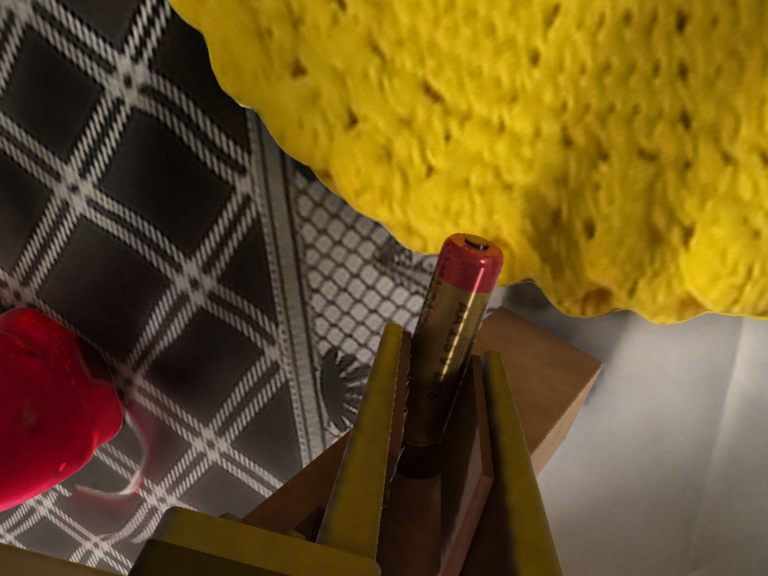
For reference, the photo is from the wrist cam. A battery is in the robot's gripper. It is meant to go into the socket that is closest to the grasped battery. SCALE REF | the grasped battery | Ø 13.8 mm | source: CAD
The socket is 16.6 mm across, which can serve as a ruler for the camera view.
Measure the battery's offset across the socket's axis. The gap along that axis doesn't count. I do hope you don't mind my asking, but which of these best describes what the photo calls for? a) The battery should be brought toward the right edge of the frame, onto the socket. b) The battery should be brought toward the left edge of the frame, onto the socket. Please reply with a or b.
a
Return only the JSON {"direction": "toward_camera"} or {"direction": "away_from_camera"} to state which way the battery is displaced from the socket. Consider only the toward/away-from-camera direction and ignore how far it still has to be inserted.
{"direction": "away_from_camera"}
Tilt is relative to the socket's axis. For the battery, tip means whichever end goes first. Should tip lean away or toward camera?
away
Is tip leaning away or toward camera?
toward
